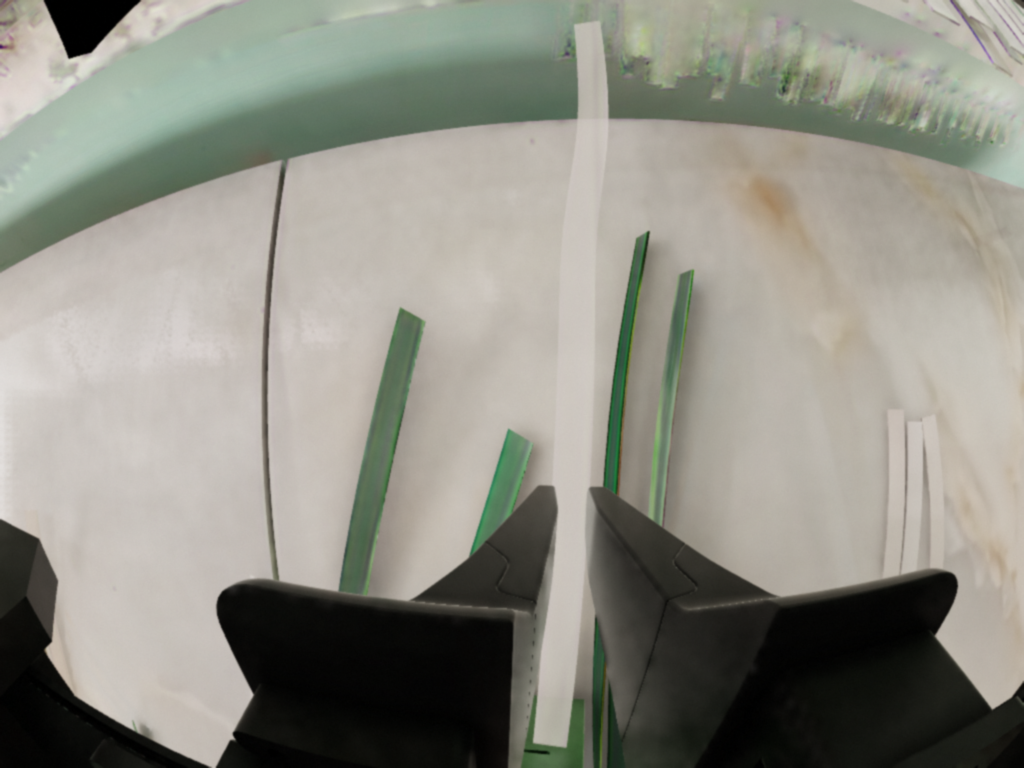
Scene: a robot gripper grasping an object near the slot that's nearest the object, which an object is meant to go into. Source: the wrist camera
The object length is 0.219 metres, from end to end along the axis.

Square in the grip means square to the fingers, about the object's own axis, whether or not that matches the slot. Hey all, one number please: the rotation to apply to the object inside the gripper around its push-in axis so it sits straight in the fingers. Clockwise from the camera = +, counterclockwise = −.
-13.0°
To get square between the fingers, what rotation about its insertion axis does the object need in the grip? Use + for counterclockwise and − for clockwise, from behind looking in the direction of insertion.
13.0°
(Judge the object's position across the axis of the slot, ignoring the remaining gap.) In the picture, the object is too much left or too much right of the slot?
Too much right
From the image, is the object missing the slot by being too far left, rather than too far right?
No
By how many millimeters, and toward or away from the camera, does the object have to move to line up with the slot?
2.5 mm toward the camera.
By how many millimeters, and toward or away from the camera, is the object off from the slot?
2.5 mm away from the camera.
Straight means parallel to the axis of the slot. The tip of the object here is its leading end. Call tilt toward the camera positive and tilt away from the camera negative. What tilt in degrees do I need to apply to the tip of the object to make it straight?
+1.7°
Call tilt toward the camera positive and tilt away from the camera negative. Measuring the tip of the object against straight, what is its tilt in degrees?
-1.7°
